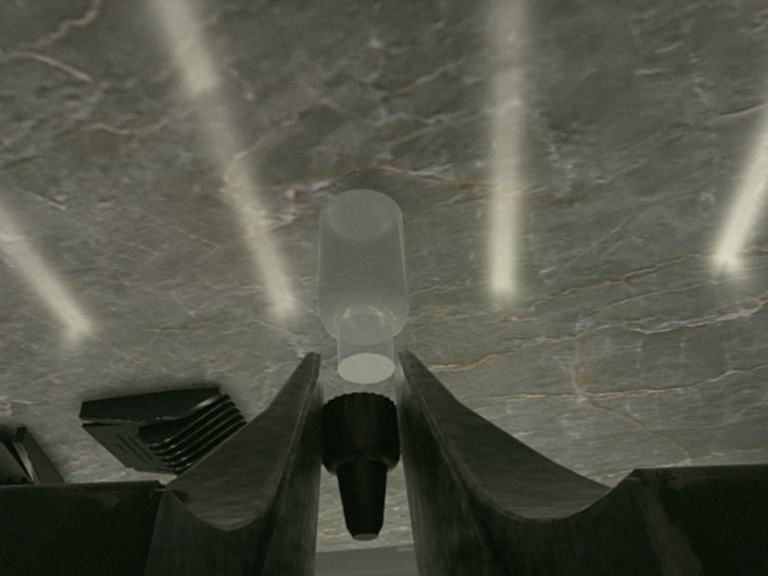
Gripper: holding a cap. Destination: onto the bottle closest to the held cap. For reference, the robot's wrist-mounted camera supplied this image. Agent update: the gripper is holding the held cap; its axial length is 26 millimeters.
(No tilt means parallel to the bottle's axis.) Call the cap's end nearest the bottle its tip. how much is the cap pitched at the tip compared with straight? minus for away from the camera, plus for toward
+2°

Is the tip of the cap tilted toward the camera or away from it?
toward

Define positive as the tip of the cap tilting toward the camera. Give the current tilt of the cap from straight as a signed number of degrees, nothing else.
2

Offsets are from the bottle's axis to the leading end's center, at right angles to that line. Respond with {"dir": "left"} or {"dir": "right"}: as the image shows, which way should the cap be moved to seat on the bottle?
{"dir": "right"}

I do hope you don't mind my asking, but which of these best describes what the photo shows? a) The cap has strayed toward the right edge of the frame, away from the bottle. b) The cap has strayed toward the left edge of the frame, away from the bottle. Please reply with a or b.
b

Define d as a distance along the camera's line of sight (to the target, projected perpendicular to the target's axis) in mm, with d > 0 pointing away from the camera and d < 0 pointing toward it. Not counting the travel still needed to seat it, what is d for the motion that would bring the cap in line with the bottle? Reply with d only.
-3.4
